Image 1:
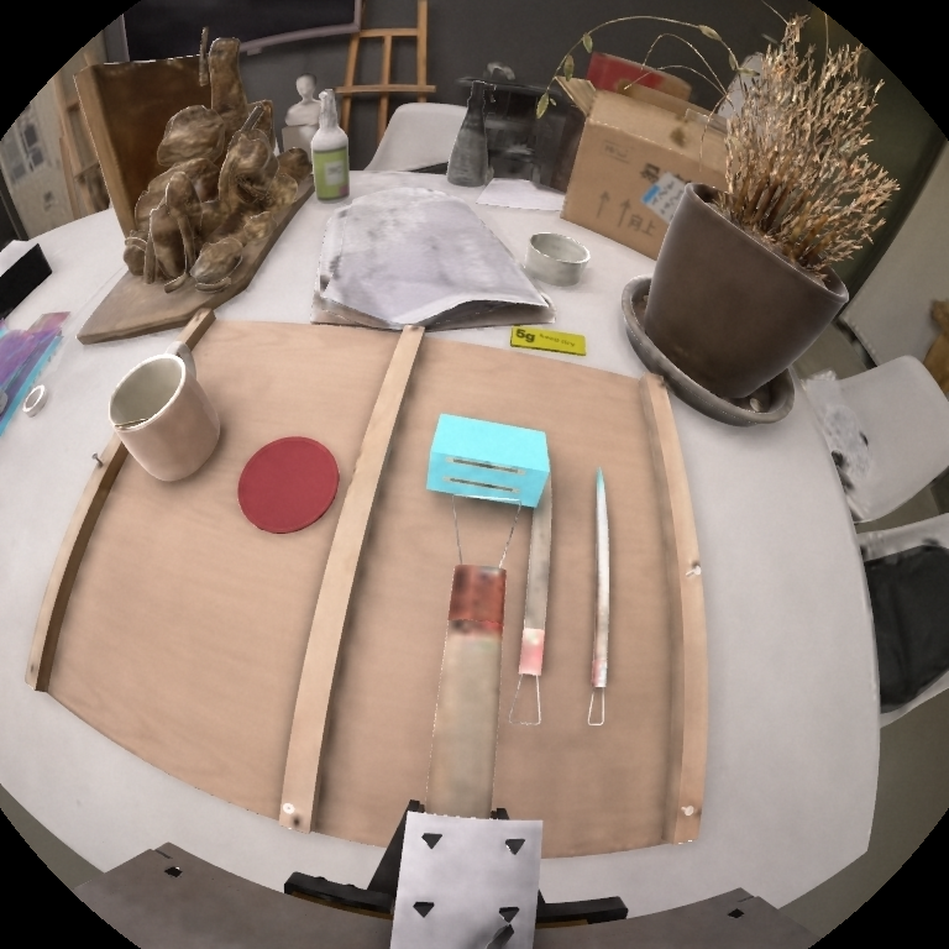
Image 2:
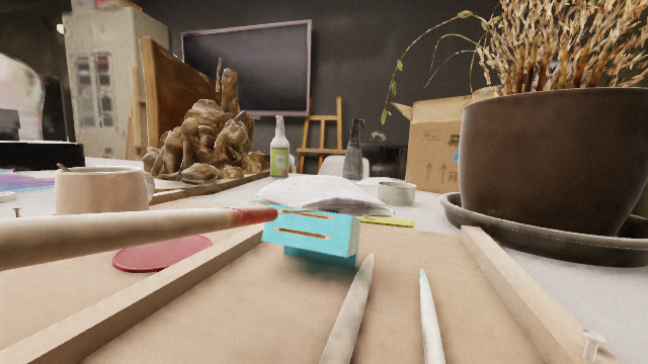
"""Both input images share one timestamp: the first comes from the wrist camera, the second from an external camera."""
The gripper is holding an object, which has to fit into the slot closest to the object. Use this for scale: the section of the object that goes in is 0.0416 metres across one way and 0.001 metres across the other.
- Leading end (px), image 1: (487, 496)
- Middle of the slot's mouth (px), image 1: (485, 465)
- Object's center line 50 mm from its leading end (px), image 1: (480, 571)
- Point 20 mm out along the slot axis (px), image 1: (484, 486)
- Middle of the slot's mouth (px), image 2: (304, 213)
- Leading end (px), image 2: (292, 209)
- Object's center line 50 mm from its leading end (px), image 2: (255, 214)
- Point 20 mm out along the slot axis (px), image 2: (295, 211)
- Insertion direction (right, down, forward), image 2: [0.28, 0.21, 0.93]
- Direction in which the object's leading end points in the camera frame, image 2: [0.29, 0.06, 0.95]
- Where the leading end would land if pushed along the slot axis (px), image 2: (306, 213)
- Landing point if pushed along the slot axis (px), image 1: (489, 465)
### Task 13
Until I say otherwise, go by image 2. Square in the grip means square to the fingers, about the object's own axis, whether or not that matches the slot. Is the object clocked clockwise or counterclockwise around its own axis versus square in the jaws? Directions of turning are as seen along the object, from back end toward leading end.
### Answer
Counterclockwise
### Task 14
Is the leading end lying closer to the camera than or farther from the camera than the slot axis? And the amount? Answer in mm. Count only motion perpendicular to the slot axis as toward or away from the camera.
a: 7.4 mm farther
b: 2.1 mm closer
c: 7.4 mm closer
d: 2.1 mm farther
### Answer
b
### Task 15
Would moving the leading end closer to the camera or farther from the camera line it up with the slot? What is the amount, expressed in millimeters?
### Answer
Farther, 2.1 mm
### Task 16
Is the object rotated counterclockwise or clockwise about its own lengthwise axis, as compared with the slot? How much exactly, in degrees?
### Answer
Counterclockwise, 7°
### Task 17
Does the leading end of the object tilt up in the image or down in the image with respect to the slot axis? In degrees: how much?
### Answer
Up, 9°
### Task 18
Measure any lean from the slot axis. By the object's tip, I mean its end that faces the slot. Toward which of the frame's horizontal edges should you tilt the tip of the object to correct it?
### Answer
Toward the bottom edge
